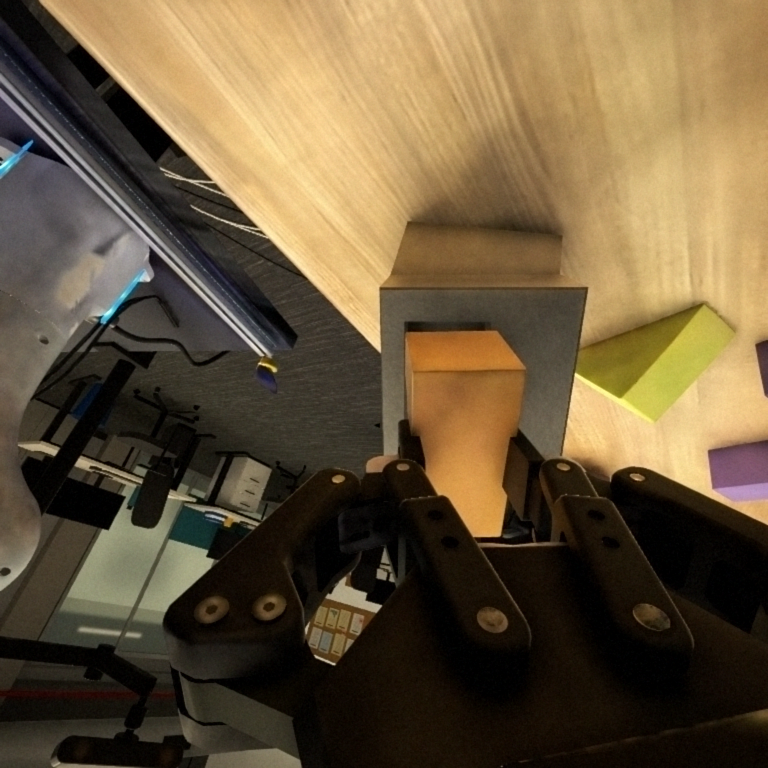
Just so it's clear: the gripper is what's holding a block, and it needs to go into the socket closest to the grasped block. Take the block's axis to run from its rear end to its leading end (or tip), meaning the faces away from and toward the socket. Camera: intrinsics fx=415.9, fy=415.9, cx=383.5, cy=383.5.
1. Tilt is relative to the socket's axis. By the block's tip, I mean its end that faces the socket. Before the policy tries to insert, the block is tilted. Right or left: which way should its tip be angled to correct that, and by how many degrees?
Right, 7.5 degrees
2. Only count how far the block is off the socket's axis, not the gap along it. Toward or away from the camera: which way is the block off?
Toward the camera
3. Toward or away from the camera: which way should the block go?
Away from the camera
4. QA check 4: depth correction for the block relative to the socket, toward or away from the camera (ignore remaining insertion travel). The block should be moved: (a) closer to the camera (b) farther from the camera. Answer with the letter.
b
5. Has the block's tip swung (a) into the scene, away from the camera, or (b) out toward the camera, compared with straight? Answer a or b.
b
